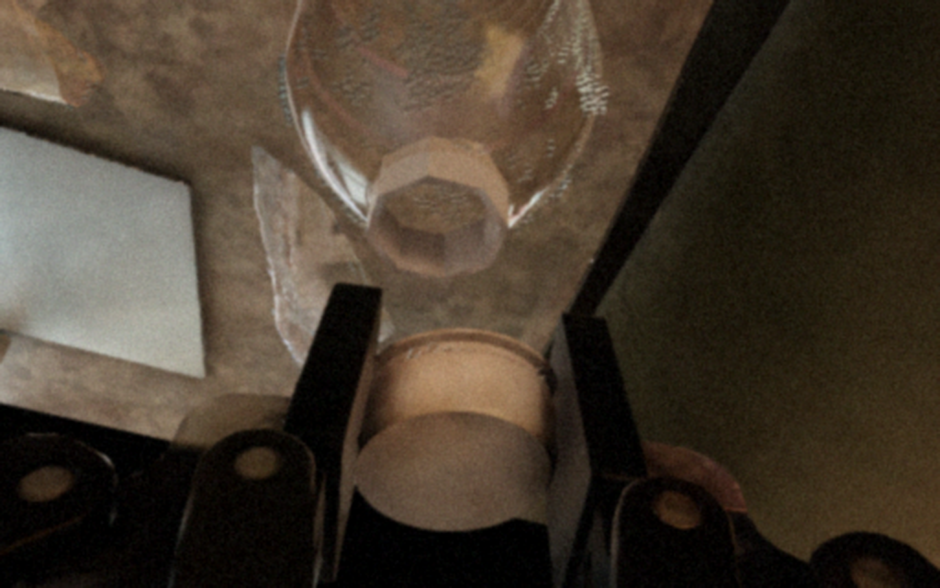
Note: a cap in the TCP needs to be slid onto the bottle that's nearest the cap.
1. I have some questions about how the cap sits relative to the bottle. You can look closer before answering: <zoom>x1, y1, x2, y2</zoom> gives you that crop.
<zoom>200, 100, 650, 550</zoom>
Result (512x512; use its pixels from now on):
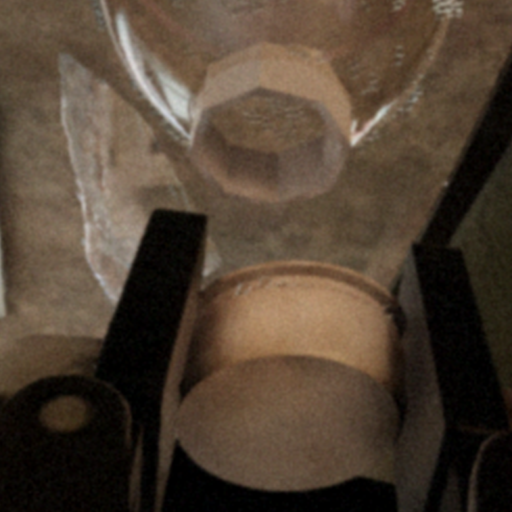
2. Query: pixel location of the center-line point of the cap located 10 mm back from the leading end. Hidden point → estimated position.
(293, 403)
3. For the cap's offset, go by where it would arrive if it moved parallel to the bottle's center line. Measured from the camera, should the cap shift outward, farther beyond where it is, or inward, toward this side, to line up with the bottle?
Inward
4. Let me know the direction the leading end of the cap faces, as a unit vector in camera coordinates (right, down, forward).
[-0.02, -0.65, 0.76]
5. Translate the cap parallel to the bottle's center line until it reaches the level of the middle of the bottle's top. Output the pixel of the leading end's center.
(295, 171)
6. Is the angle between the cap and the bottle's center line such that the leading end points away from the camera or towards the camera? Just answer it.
away
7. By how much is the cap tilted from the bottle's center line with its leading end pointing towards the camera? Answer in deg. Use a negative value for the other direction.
-5.4
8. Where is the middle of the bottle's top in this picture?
(269, 152)
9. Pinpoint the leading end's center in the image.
(293, 342)
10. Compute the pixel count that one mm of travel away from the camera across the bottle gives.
4.9
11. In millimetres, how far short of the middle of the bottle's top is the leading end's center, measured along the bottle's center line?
33 mm
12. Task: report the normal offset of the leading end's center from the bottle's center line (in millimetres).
6 mm
